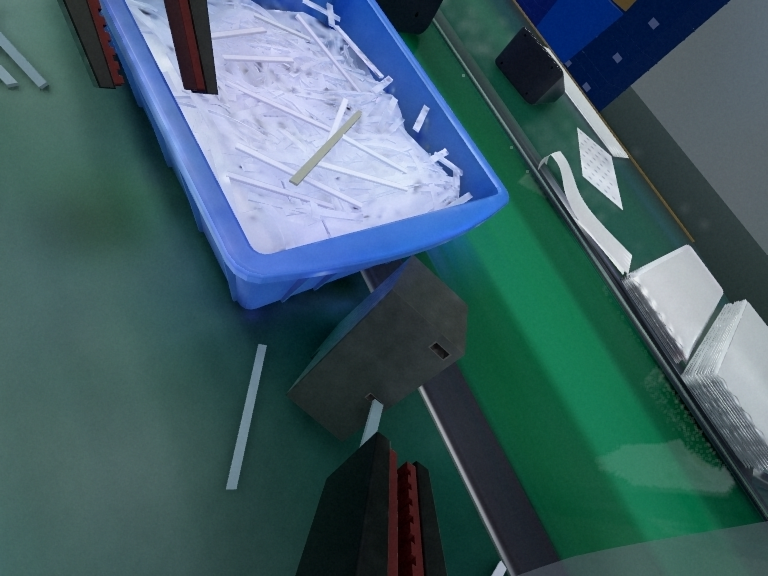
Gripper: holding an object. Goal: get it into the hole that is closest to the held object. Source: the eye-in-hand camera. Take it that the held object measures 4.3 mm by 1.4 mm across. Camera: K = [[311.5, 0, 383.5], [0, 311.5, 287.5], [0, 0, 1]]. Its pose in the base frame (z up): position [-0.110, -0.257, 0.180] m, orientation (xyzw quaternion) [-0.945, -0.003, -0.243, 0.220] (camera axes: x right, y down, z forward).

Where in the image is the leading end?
(378, 402)
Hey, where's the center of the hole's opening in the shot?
(374, 400)
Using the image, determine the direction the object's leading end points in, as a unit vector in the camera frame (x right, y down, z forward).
[0.18, -0.44, 0.88]
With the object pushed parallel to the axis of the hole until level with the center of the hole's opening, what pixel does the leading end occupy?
(378, 402)
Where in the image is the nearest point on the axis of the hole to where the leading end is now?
(374, 401)
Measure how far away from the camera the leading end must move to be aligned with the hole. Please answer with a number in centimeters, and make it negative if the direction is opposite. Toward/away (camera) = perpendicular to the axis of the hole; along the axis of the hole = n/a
0.0
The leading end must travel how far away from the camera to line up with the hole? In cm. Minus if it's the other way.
0.0
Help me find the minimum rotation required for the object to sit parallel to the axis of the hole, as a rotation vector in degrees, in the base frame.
[0, -2, -5]
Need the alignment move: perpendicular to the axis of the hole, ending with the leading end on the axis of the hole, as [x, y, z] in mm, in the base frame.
[-1.3, 0.8, -0.6]
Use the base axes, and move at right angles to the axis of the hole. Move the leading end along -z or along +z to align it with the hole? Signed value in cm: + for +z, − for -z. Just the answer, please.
-0.1
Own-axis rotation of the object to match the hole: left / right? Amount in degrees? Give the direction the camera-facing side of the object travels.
Hard to tell from this view: somewhere between 15° left and 14° right. I'd look again from closer, or from another side.
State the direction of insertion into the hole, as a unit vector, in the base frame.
[0.59, 0.70, -0.40]
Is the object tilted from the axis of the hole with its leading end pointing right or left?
left
